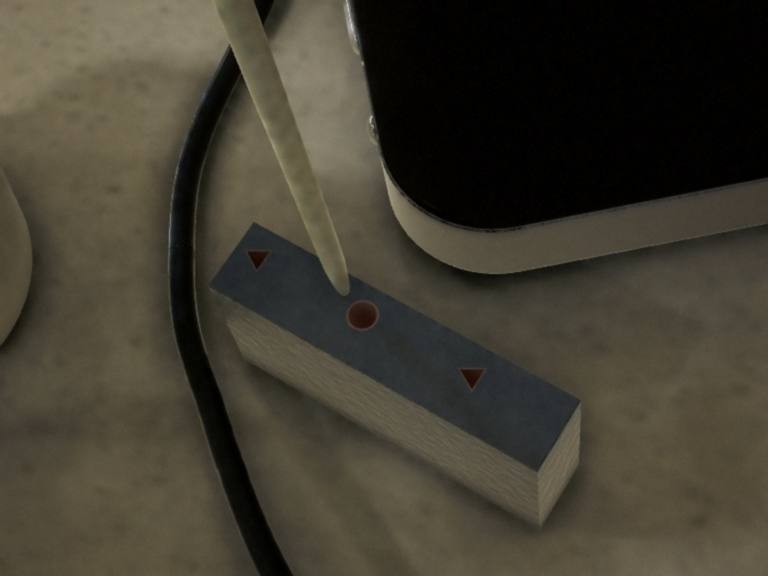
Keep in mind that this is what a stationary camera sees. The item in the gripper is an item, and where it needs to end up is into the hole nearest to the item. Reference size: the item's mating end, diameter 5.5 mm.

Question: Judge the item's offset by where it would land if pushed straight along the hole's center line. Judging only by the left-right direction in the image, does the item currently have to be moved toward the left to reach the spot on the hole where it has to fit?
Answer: No

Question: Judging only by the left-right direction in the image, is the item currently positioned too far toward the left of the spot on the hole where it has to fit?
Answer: Yes

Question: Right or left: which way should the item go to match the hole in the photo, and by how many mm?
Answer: Right, 2.5 mm

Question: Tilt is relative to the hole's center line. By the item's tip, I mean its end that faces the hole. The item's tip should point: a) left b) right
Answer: a

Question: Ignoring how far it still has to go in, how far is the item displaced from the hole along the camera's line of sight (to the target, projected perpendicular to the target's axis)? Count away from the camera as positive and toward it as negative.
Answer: +5.8 mm

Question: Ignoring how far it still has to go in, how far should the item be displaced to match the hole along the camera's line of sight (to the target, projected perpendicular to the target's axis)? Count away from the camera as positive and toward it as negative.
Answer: -5.8 mm

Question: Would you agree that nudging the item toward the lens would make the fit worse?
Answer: No
